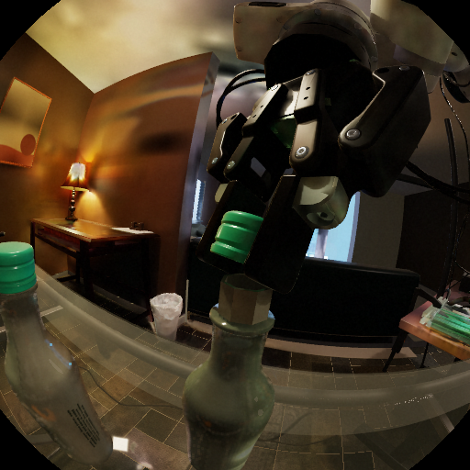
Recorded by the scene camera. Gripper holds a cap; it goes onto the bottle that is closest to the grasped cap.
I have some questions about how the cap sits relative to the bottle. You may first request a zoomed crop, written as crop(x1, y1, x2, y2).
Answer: crop(180, 180, 310, 310)
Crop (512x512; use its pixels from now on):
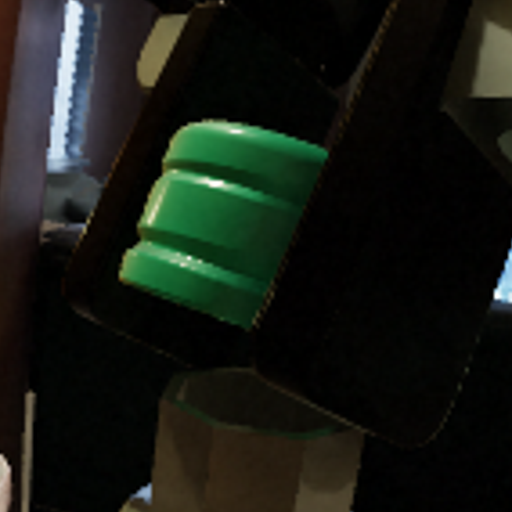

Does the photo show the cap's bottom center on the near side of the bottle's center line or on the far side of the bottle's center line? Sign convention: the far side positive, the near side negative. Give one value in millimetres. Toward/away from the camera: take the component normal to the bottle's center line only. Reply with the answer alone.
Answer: 1.7

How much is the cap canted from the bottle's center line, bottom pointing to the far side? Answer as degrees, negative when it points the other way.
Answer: -14

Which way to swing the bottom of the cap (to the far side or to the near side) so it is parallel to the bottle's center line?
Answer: far side

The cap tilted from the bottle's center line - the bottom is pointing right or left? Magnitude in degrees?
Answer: left, 13°

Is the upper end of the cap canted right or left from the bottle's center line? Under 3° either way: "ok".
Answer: right

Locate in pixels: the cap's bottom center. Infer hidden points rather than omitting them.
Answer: (240, 326)

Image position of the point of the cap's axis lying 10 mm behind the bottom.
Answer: (275, 231)

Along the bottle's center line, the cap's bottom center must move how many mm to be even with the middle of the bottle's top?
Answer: 6.5 mm

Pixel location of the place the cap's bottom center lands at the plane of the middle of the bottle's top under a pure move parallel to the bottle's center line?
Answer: (232, 389)

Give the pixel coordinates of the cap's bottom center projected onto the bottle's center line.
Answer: (274, 335)
